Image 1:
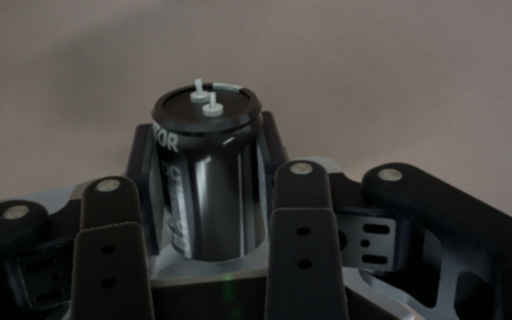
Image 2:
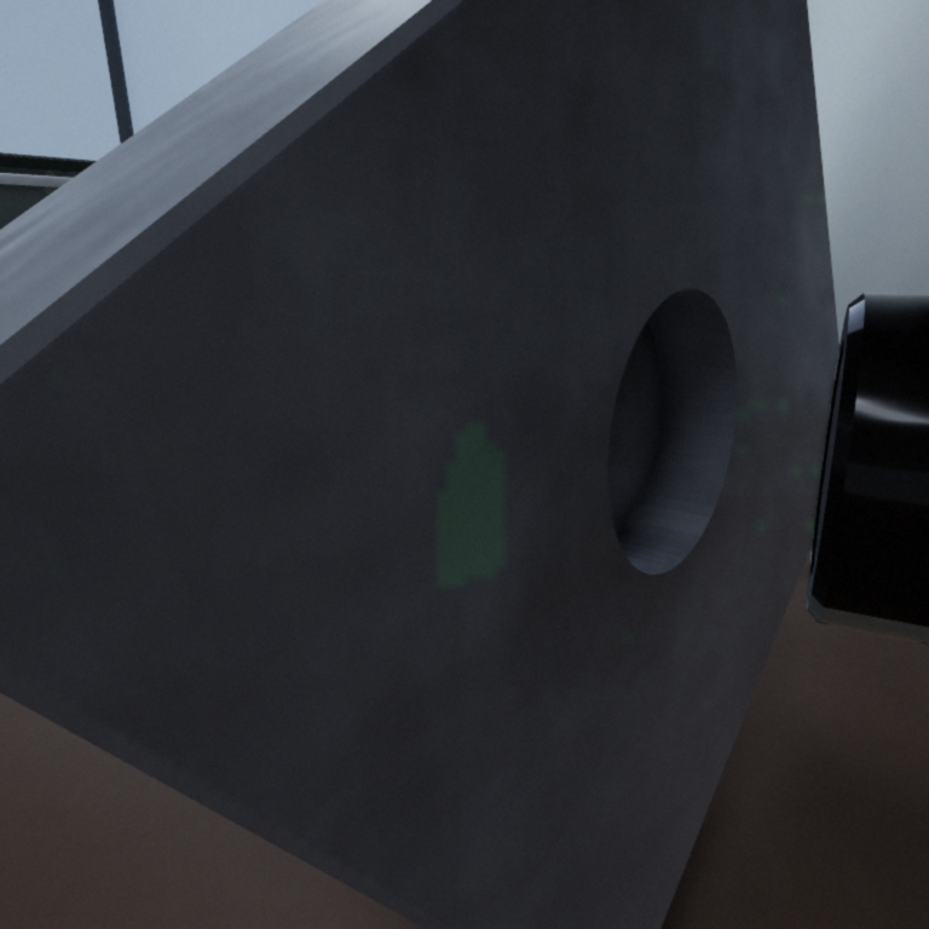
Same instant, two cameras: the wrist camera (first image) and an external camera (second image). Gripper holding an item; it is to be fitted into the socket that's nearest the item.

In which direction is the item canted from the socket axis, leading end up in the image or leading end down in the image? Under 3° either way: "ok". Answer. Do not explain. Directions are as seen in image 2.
ok
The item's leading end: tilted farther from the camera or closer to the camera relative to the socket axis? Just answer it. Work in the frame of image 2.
Closer
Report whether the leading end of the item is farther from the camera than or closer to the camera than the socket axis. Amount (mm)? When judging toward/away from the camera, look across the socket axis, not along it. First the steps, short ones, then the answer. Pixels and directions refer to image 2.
Image 2: leading end at (826,459), socket at (681,435)
Image 1: leading end at (218,233), socket at (203,269)
Let g be the gap along the axis, d the offset away from image 2's camera, and s the offset downward in image 2
s ≈ 0.5 mm
In image 2 it looks 13.2 mm out along the axis: 0.92 g + 0.4 d = 13.2
In image 1 it looks 1.8 mm across the axis (right is positive): -1.0 d + 0.09 s = 1.8
Solving: g = 15.1 mm, d = -1.8 mm
=> 1.8 mm closer
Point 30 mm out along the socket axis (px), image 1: (221,193)
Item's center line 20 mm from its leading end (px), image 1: (213,177)
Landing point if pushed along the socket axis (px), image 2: (673,438)
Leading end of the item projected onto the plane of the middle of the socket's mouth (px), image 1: (209,269)
